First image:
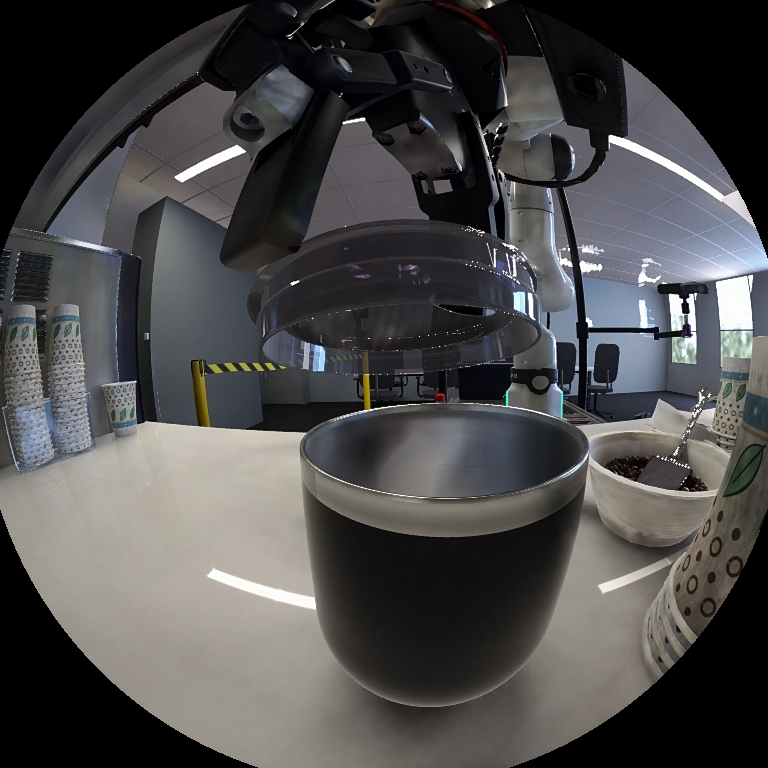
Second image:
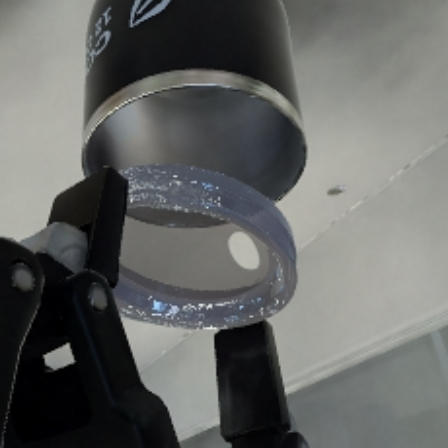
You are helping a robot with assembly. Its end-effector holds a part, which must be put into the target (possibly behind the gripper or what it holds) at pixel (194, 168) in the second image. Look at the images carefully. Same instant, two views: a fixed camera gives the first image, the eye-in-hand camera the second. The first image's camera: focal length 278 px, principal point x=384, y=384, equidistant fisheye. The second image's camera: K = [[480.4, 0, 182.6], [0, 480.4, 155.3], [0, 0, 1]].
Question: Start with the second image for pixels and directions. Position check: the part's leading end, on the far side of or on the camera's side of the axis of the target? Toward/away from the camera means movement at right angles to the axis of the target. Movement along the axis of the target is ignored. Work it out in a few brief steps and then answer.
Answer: The second image: leading end at x=183, y=235, target at x=194, y=168
The first image: leading end at x=400, y=357, target at x=444, y=429
Let g be the gap along the axis, d the offset away from the second image's camera, and s the offset to the right in the second image
s ≈ -4.7 mm
In the second image it looks 22.6 mm out along the axis: 0.78 g + 0.63 d + 0.01 s = 22.6
In the first image it looks 19.2 mm out along the axis: 0.96 g - 0.15 d - 0.23 s = 19.2
Solving: g = 20.5 mm, d = 10.5 mm
Final answer: far side
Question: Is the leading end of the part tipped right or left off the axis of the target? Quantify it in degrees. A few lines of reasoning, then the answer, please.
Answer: Leading end at x=183, y=235
10 mm back along its center line: x=178, y=260
If it were straight, that would be at x=184, y=261
The difference has a component of 5.8 px left
At about 3.03 px/mm, that's 5.8 / 3.03 = 1.9 mm
Its tail end leans asin(1.9 / 10) = 11° that way, so its leading end points right
Final answer: 11° right
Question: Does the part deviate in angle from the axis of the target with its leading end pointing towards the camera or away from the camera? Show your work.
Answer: If it were straight, the part would be seen about 59° from end-on
It's seen about 56° from end-on
Its tail end leans 59 - 56 = 3° towards the camera, so its leading end points away from the camera
Final answer: away
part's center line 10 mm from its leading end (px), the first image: x=399, y=321
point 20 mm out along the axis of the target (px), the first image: x=444, y=357
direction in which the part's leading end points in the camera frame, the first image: [0.04, 0.99, -0.10]
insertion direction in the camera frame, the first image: [0.04, 0.99, 0.11]
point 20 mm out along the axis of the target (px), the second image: x=197, y=216
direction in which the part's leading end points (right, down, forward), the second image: [0.17, -0.71, 0.69]
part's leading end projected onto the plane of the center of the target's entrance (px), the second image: x=182, y=187
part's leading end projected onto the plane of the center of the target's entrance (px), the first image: x=403, y=431
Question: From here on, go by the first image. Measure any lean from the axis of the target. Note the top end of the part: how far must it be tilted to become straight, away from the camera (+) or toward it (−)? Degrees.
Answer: -12°
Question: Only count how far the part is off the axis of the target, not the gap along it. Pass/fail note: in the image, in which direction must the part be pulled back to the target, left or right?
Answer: Right
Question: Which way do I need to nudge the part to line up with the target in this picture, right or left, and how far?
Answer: Right, 11.7 mm
